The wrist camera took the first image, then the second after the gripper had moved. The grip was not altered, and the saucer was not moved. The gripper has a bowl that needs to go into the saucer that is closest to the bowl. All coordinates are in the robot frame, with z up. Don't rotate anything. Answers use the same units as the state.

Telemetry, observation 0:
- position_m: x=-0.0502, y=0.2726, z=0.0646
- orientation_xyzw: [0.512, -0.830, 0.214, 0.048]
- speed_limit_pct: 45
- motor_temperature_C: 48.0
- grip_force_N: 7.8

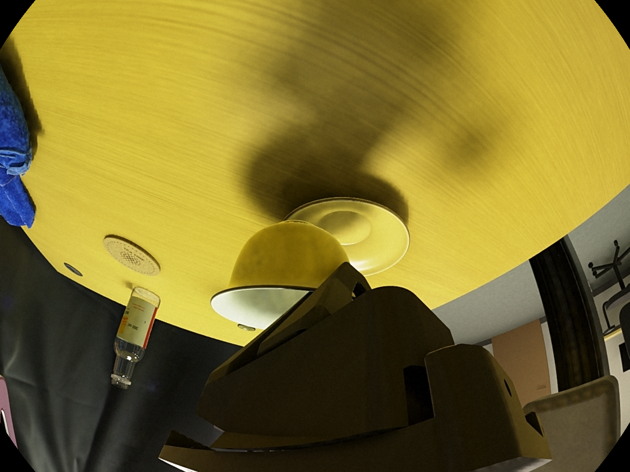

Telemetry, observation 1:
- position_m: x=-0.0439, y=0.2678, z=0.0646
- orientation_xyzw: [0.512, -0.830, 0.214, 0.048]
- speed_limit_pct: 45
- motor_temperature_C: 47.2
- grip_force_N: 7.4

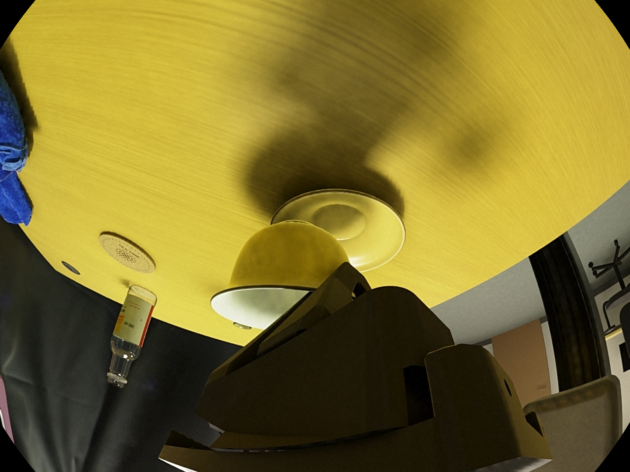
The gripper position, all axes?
x=-0.0439, y=0.2678, z=0.0646
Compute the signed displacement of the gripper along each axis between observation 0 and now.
x=0.0063, y=-0.0048, z=0.0000
